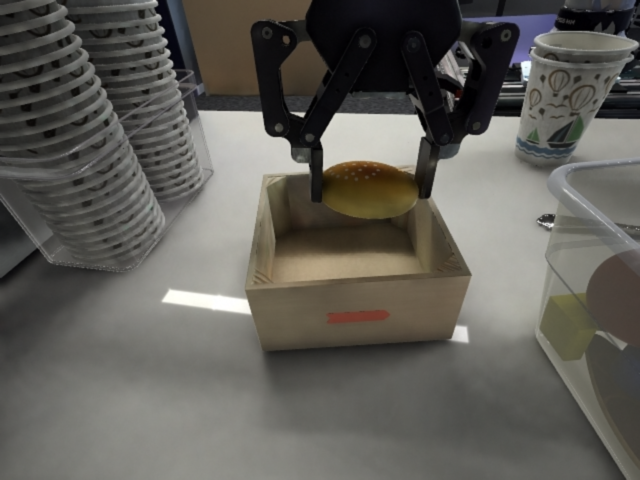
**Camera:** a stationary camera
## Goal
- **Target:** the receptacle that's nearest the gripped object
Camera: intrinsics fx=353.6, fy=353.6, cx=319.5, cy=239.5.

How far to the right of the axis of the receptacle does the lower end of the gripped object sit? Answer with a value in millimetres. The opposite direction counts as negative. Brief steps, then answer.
Bottom at (366, 194), receptacle at (346, 215)
Gap along the axis ≈ 14.0 mm
Pushed straight in, it lands at (366, 210)
Its miss has a component of 19.6 px right
Scale that way ≈ 1.39 px/mm
Offset = 19.6 / 1.39 = 14.1 mm
=> 14.1
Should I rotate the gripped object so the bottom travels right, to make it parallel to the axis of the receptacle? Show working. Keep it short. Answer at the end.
Bottom at (366, 194)
10 mm back along its center line: (368, 181)
If it were straight, that would be at (367, 182)
The difference has a component of 1.0 px right
At about 1.47 px/mm, that's 1.0 / 1.47 = 0.7 mm
Its rear end leans asin(0.7 / 10) = 4° that way, so its bottom points left
=> Yes
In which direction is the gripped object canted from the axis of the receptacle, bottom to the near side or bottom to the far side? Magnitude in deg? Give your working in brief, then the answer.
If it were straight, the gripped object would be seen about 57° from end-on
It's seen about 63° from end-on
Its rear end leans 63 - 57 = 6° to the far side, so its bottom points to the near side
=> Near side, 6°
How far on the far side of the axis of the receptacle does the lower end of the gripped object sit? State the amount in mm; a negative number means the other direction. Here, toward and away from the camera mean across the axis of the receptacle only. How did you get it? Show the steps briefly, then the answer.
Bottom at (366, 194), receptacle at (346, 215)
Gap along the axis ≈ 14.0 mm
Pushed straight in, it lands at (366, 210)
Its miss has a component of 4.4 px to the far side
Scale that way ≈ 0.82 px/mm
Offset = 4.4 / 0.82 = 5.4 mm
=> 5.4
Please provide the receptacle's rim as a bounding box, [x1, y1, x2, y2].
[251, 166, 462, 284]
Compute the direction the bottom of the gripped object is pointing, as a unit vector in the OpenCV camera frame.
[-0.03, 0.82, 0.58]
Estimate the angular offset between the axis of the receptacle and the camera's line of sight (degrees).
53°
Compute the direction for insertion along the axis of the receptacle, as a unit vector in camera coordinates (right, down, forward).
[0.05, 0.76, 0.65]
